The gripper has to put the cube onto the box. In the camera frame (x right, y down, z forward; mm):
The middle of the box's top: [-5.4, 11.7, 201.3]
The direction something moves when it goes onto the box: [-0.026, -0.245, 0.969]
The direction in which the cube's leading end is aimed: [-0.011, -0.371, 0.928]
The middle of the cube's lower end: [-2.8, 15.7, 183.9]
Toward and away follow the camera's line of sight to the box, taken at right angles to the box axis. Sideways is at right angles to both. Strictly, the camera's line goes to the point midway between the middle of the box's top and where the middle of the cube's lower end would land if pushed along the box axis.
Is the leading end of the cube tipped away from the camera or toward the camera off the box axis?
Toward

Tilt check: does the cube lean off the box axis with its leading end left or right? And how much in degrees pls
1 degree right

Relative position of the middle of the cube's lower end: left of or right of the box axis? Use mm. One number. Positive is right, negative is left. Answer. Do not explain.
2.2

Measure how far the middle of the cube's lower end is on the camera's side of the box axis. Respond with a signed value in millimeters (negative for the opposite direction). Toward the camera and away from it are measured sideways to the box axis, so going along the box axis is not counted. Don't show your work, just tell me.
0.4
